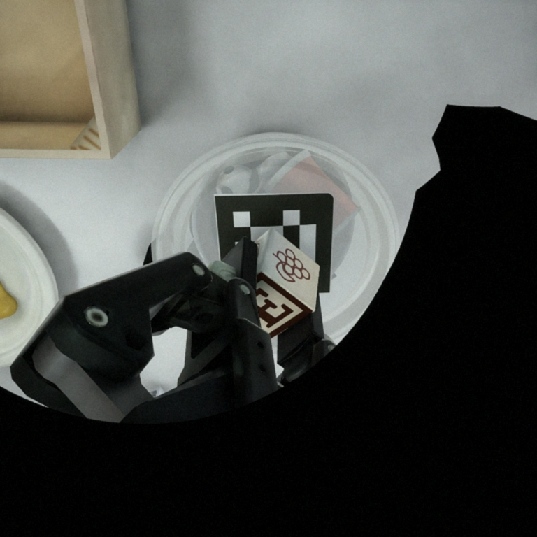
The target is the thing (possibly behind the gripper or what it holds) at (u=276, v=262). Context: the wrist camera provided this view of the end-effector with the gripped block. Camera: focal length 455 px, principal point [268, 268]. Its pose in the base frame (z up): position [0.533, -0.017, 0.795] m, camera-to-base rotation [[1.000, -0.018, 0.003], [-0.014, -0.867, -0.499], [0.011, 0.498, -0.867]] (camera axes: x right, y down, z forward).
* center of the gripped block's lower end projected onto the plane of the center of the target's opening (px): [274, 254]
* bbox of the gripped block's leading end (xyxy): [230, 226, 320, 296]

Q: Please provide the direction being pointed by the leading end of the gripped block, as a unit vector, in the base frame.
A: [0.16, 0.18, -0.97]
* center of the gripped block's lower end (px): [274, 263]
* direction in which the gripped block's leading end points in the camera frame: [0.15, -0.64, 0.75]

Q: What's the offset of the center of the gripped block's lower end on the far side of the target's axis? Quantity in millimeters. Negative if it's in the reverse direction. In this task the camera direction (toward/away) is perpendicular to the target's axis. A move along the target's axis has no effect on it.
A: -4.5

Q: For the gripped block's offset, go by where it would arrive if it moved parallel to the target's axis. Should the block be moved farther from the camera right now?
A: Yes

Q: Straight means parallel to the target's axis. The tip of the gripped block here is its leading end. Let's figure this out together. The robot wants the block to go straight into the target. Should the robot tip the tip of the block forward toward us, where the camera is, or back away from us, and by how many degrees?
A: Back away from us, 10.3 degrees.

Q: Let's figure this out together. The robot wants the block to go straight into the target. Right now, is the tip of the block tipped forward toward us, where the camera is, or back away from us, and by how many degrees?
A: Forward toward us, 10.3 degrees.

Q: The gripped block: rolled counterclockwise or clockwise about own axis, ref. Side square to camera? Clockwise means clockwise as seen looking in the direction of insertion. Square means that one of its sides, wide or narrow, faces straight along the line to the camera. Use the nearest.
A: clockwise

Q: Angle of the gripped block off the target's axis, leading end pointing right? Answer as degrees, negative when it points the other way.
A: 9.7
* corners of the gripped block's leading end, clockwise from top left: [230, 261], [271, 226], [320, 265], [277, 296]
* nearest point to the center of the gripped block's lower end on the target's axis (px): [276, 271]

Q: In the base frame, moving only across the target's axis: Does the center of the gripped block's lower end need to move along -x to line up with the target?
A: no

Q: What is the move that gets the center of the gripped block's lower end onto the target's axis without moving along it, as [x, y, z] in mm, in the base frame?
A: [0.9, -4.5, 0.0]
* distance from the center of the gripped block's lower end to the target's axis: 4.6 mm
